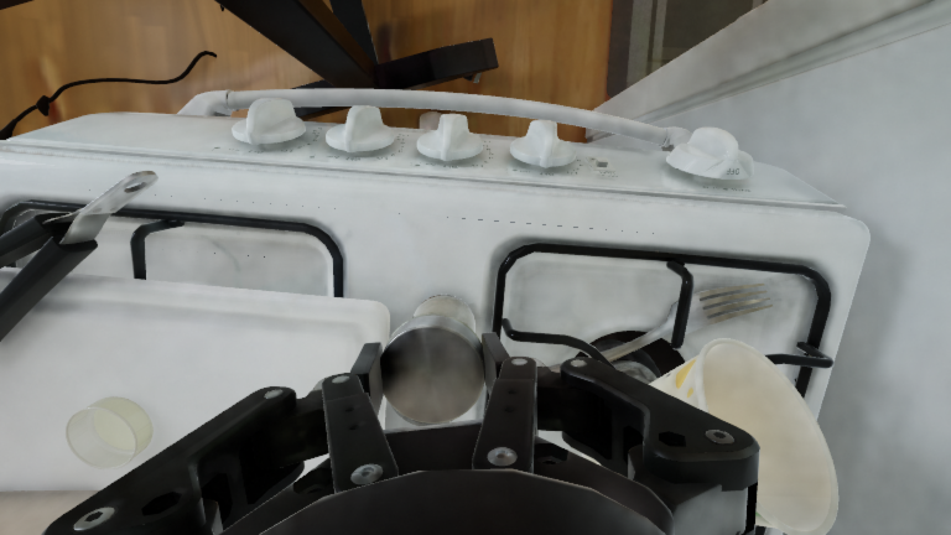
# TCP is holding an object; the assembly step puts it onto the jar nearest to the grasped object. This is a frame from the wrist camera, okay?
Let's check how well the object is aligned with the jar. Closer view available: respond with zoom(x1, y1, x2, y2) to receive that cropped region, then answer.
zoom(340, 210, 580, 450)
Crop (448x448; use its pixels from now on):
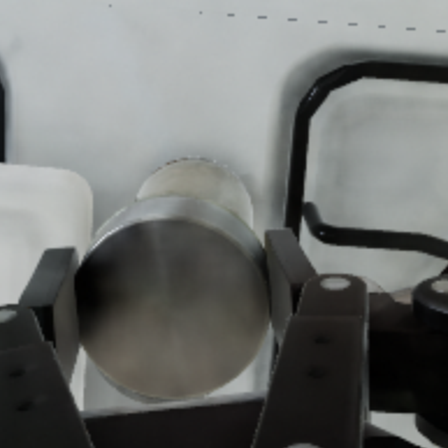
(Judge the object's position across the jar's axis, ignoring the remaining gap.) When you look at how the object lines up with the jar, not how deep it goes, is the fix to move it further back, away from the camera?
Yes
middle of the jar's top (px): (163, 338)
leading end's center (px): (177, 283)
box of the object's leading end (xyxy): [82, 192, 272, 369]
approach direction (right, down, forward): [0.01, -0.21, 0.98]
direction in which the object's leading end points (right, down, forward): [0.02, -0.20, 0.98]
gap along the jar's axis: 3.8 mm
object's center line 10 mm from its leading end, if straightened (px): (172, 303)
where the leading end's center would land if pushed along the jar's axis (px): (179, 276)
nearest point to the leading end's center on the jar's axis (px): (161, 346)
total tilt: 1°
